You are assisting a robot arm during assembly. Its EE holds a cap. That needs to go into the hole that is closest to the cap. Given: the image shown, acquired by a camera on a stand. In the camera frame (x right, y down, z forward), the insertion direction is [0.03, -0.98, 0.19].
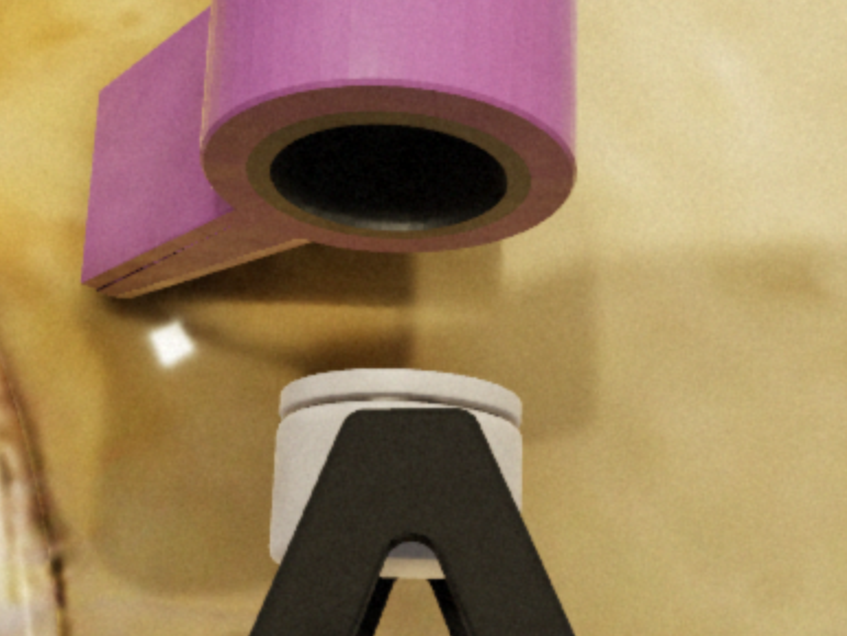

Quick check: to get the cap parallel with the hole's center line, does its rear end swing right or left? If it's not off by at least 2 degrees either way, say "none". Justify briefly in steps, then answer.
Leading end at (401, 400)
20 mm back along its center line: (395, 557)
If it were straight, that would be at (395, 557)
The difference has a component of 0.5 px left
At about 8.06 px/mm, that's 0.5 / 8.06 = 0.1 mm
Its rear end leans asin(0.1 / 20) = 0° that way
Answer: none
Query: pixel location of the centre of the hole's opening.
(389, 183)
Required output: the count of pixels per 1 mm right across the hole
7.5
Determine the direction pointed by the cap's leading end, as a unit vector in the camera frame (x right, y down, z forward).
[0.03, -0.98, 0.19]
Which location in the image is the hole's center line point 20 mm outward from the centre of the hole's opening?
(383, 326)
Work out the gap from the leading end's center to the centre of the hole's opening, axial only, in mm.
30.1
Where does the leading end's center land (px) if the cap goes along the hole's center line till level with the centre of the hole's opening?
(409, 181)
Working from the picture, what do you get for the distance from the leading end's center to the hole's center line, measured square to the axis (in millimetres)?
2.8
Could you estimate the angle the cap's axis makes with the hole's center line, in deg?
0
